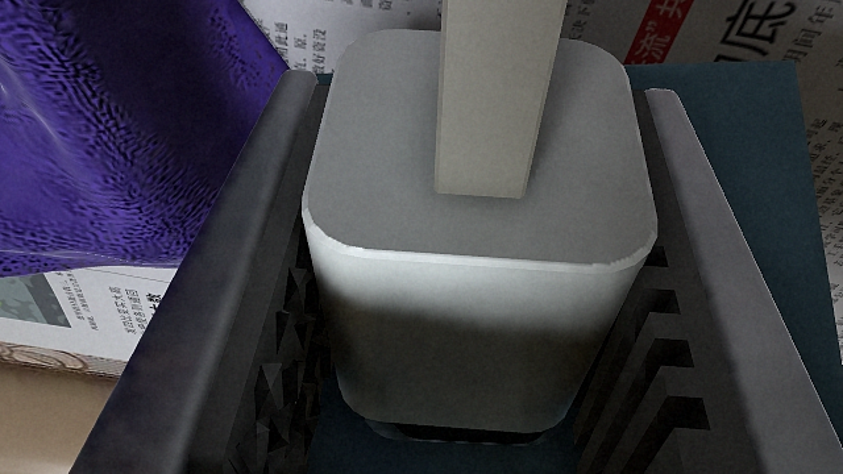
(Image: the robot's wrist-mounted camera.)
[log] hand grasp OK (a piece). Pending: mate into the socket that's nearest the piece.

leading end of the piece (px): (457, 321)
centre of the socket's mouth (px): (462, 334)
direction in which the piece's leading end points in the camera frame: [-0.01, 0.61, 0.79]
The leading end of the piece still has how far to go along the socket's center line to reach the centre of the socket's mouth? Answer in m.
Can't tell exactly when looking along the axis: probably 0.0010 to 0.0120 m. A side view would help.
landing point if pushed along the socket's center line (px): (461, 333)
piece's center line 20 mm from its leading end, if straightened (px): (442, 279)
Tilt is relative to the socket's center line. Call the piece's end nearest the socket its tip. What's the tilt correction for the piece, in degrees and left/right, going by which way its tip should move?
7° right
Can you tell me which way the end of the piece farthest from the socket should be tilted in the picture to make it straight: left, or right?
Left
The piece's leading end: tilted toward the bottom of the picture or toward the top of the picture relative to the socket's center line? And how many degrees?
20 degrees down
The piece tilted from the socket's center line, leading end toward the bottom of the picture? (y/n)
yes
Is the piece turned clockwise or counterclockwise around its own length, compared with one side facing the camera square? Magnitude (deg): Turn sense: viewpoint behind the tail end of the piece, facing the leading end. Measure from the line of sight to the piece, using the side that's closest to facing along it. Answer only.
4 degrees counterclockwise
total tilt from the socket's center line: 21 degrees
